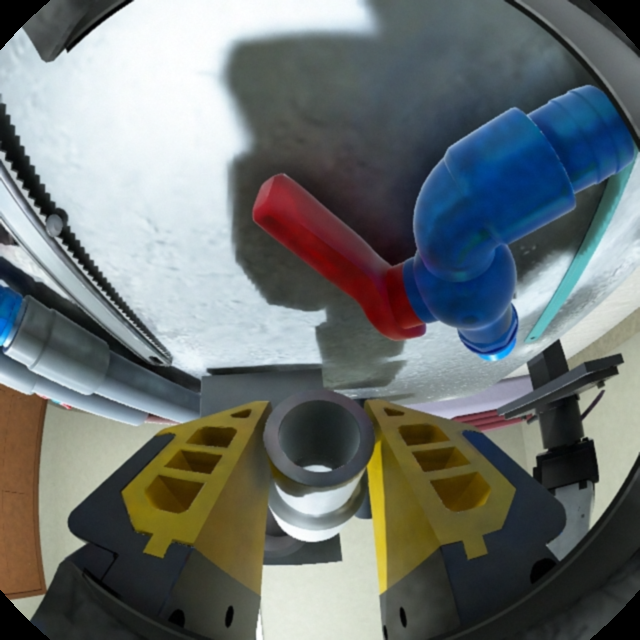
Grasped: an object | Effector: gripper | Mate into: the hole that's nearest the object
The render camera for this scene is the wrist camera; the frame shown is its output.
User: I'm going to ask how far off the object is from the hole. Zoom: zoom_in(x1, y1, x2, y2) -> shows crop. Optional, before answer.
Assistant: zoom_in(140, 300, 480, 640)
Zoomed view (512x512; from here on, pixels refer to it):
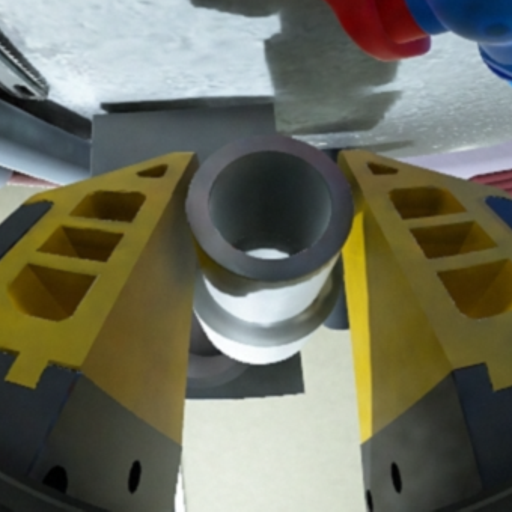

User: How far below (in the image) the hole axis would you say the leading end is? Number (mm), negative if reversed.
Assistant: -10.3

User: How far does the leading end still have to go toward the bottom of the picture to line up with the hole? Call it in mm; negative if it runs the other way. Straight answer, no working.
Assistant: +10.3

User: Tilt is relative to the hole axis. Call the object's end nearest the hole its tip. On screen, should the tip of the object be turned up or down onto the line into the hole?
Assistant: up

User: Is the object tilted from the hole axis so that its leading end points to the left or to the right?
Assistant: Left

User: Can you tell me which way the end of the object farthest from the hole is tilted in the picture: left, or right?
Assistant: Right
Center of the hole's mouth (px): (192, 327)
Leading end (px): (259, 308)
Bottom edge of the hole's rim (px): (192, 377)
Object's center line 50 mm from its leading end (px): (264, 263)
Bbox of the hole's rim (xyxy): [137, 274, 249, 377]
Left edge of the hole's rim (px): (137, 321)
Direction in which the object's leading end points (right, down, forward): [-0.05, 0.76, 0.64]
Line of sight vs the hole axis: 14°
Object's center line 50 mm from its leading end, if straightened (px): (256, 336)
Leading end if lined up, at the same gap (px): (188, 332)
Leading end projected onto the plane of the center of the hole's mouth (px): (260, 304)
